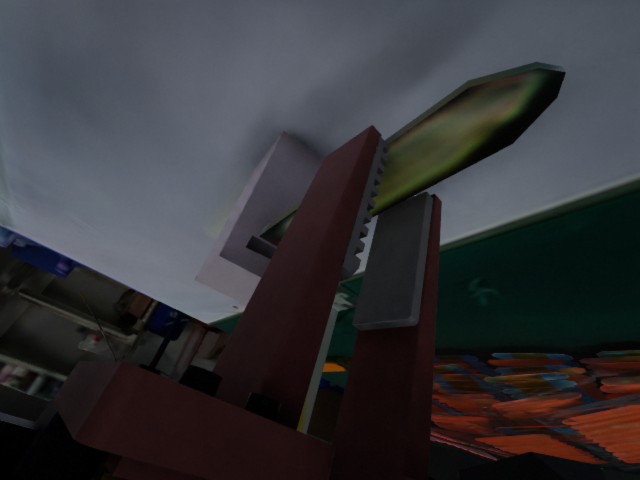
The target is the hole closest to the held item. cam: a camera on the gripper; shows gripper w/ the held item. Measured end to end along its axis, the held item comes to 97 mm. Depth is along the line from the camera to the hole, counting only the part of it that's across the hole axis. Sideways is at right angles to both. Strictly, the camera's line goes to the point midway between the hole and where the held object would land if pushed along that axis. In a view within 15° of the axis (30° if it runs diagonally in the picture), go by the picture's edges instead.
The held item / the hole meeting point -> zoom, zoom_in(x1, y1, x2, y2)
zoom_in(200, 130, 400, 330)
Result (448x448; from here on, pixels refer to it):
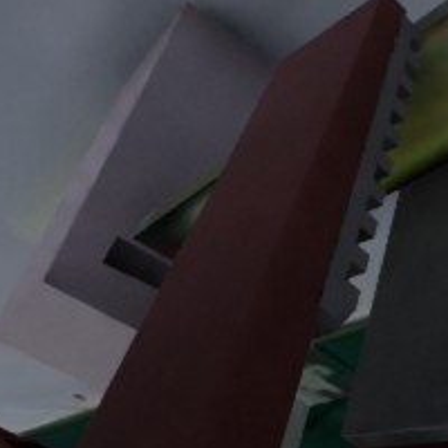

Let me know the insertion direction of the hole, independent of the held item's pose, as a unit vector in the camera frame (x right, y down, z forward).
[-0.54, 0.34, 0.77]

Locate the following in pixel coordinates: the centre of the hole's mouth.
(156, 275)

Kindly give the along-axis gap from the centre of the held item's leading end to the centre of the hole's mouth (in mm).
8.6 mm

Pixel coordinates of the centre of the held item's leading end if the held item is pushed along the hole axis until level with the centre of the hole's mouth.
(156, 272)

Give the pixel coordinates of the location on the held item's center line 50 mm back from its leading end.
(406, 112)

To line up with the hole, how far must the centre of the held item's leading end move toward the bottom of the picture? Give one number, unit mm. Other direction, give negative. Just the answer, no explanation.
0.6

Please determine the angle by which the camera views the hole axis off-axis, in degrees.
31 degrees

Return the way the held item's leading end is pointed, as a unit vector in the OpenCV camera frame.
[-0.68, 0.39, 0.62]

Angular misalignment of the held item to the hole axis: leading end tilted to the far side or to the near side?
Near side

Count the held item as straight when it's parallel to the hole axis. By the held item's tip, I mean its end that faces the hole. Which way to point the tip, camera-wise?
Away from the camera.

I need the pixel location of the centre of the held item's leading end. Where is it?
(176, 256)
